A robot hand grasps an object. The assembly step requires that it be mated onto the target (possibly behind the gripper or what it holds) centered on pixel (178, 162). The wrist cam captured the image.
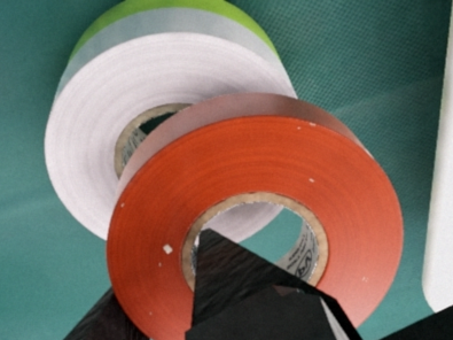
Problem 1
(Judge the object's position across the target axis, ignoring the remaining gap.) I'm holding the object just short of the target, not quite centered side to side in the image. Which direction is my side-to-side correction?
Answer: Leftward.
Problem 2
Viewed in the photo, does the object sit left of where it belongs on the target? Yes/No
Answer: No
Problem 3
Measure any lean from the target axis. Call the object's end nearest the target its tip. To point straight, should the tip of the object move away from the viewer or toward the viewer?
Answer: toward
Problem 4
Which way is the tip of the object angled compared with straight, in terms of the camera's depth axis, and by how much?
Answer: Away from the camera, 11°
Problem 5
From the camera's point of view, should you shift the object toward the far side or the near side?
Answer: The near side
